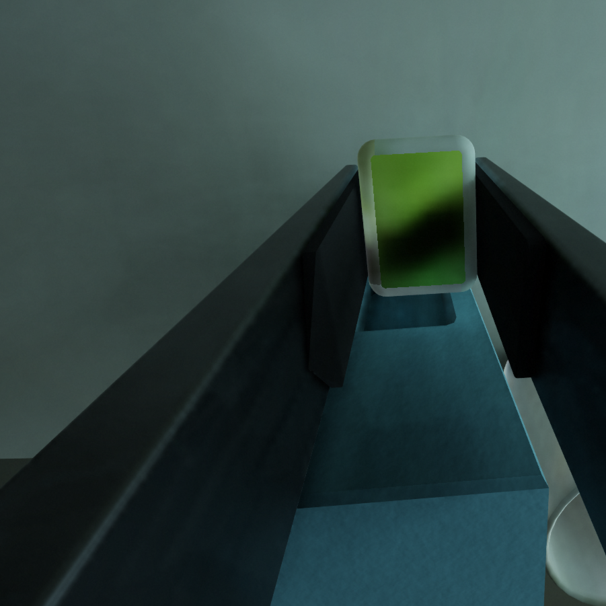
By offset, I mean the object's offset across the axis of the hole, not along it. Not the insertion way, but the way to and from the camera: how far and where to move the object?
5 mm farther from the camera
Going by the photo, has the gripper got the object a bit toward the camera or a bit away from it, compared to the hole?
A bit toward the camera, 5 mm.
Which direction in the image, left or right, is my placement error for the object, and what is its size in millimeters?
Right, 8 mm
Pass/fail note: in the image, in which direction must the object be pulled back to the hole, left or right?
Left
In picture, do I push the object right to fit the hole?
No
